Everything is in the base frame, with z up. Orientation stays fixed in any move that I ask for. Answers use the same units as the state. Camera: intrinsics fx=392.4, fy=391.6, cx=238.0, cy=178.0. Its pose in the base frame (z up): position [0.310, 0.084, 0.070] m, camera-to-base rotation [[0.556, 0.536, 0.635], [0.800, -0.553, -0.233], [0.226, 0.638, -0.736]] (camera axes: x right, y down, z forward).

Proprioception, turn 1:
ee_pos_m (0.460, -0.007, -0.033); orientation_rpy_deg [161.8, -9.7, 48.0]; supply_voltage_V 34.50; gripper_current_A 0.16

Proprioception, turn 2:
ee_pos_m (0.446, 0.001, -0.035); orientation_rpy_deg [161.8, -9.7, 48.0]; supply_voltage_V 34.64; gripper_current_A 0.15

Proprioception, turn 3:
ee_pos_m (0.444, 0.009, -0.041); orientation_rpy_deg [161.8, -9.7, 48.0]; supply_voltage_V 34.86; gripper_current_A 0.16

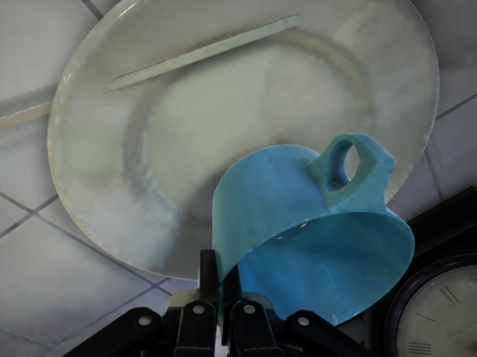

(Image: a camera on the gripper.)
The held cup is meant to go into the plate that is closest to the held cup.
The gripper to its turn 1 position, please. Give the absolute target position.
(0.460, -0.007, -0.033)
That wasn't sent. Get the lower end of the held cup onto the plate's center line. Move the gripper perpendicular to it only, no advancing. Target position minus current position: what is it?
(-0.018, 0.004, 0.000)
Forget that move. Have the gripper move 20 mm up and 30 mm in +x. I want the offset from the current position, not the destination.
(0.030, 0.000, 0.020)
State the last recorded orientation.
[161.8, -9.7, 48.0]
